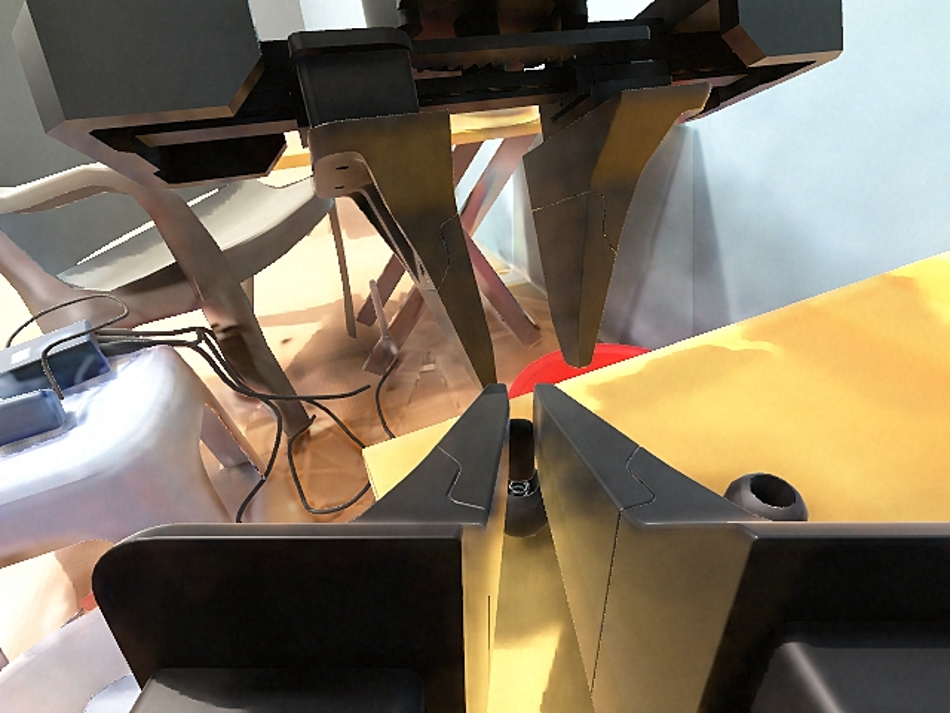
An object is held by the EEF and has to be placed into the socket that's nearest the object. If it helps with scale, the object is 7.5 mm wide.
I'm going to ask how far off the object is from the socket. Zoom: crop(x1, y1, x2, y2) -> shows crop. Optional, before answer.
crop(460, 380, 610, 530)
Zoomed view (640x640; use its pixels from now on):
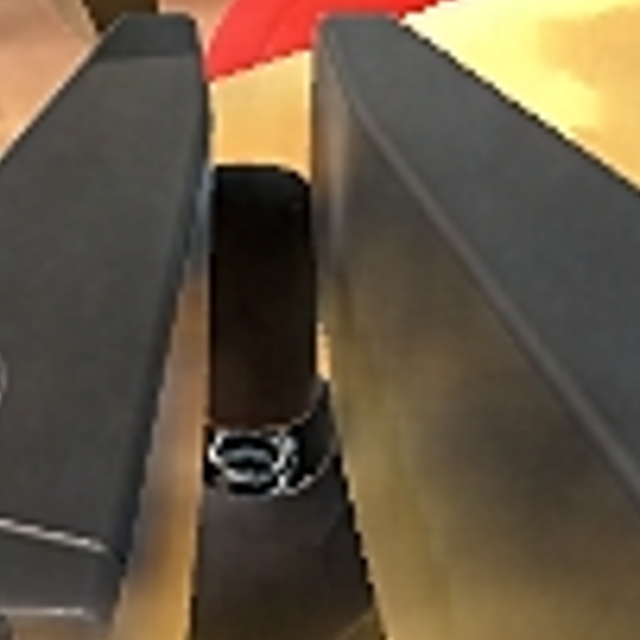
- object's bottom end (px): (248, 402)
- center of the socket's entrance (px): (253, 428)
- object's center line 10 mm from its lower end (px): (250, 232)
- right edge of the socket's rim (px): (333, 429)
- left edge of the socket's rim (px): (173, 428)
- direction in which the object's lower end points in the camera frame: [0.01, 0.98, 0.21]
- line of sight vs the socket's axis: 40.7°
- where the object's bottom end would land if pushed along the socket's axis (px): (249, 456)
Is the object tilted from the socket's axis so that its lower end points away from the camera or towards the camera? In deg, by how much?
towards, 22.5°
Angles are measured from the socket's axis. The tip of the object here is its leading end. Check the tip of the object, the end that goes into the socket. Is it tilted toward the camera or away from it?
Toward the camera
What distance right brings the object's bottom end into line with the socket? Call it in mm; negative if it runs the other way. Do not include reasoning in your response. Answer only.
+0.2
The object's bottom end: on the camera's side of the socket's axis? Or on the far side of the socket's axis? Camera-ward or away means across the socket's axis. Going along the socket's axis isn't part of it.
camera's side
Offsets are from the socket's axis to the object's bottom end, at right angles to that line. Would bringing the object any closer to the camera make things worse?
Yes
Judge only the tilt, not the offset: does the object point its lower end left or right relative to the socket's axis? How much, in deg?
left, 1.5°
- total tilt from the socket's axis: 22.5°
